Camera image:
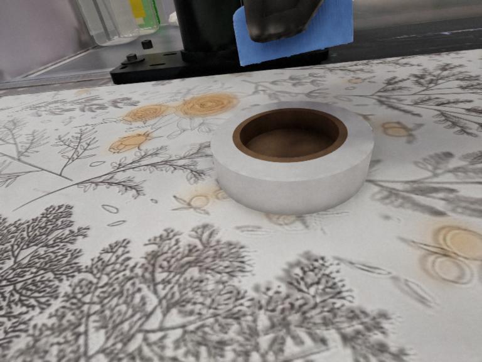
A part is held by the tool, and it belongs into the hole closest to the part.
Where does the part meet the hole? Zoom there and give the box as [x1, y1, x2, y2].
[220, 30, 420, 230]
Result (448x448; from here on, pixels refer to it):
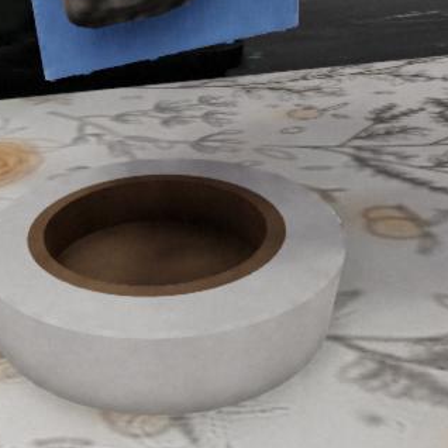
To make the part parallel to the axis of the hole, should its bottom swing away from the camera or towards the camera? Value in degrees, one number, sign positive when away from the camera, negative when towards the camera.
13
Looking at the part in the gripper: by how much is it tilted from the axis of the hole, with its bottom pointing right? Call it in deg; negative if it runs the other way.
7
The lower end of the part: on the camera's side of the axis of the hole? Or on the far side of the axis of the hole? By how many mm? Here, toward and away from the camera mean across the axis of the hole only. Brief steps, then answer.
Bottom at [165, 56], hole at [151, 225]
Gap along the axis ≈ 26.0 mm
Pushed straight in, it lands at [164, 231]
Its miss has a component of 6.4 px towards the camera
Scale that way ≈ 2.94 px/mm
Offset = 6.4 / 2.94 = 2.2 mm
Answer: 2.2 mm to the camera's side
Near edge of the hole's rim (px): [150, 286]
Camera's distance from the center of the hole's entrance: 9.8 cm
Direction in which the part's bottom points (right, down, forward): [0.20, 0.89, 0.40]
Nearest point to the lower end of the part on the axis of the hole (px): [150, 54]
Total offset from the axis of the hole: 3.0 mm
